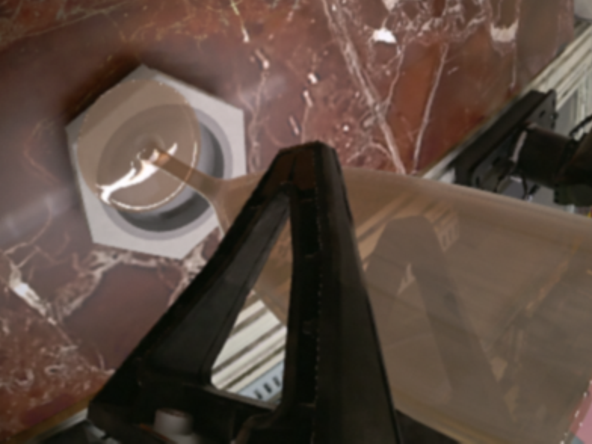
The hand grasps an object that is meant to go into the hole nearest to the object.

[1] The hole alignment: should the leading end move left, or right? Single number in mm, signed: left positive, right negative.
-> -13.9

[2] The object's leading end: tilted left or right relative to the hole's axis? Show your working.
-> Leading end at (141, 147)
50 mm back along its center line: (185, 173)
If it were straight, that would be at (175, 187)
The difference has a component of 12.0 px right
At about 2.28 px/mm, that's 12.0 / 2.28 = 5.3 mm
Its rear end leans asin(5.3 / 50) = 6° that way, so its leading end points left
=> left

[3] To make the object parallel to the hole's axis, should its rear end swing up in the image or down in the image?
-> down

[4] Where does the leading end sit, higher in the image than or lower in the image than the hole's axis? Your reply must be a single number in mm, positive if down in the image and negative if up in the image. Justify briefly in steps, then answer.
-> Leading end at (141, 147), hole at (168, 175)
Gap along the axis ≈ 6.9 mm
Pushed straight in, it lands at (137, 142)
Its miss has a component of 40.1 px up in the image
Scale that way ≈ 1.73 px/mm
Offset = 40.1 / 1.73 = 23.2 mm
=> -23.2

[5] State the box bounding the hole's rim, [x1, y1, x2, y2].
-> [107, 114, 224, 231]
